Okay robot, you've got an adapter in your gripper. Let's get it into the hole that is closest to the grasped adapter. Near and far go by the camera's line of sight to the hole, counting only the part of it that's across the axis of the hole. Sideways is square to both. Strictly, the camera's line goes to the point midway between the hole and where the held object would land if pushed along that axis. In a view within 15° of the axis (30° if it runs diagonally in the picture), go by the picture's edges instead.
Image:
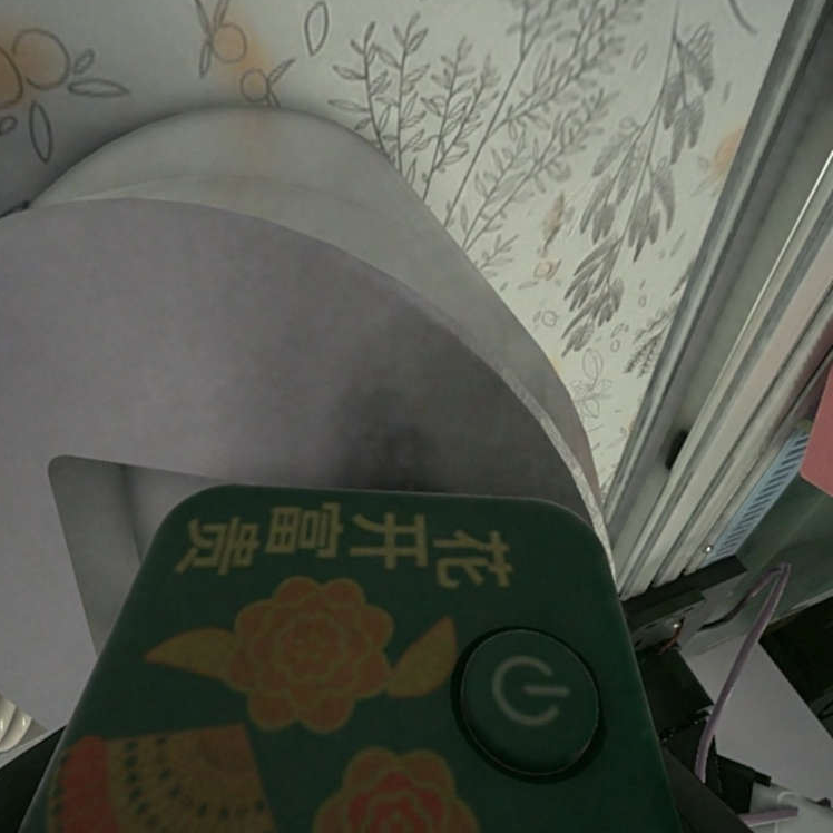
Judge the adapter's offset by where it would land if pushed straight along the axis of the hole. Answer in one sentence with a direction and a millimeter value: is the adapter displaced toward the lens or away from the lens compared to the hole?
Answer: It is displaced 27.8 mm toward the lens.
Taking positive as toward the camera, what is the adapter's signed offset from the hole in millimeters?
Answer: +27.8 mm
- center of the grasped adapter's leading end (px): (383, 599)
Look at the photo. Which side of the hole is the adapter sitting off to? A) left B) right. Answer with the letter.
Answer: B
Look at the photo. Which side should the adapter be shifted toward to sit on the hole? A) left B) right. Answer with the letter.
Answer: A
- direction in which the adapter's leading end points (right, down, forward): [0.04, -0.63, 0.78]
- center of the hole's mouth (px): (212, 600)
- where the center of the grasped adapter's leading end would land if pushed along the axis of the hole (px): (393, 564)
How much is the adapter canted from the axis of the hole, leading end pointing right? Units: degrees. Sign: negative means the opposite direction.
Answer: -12
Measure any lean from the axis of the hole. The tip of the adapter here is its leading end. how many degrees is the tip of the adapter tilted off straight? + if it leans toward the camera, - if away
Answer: +8°
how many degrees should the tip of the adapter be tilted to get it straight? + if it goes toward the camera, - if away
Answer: -8°
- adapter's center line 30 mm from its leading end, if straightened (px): (332, 782)
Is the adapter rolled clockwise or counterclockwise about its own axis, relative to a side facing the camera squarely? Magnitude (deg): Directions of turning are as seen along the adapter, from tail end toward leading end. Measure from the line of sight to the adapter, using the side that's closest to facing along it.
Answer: counterclockwise, 2°
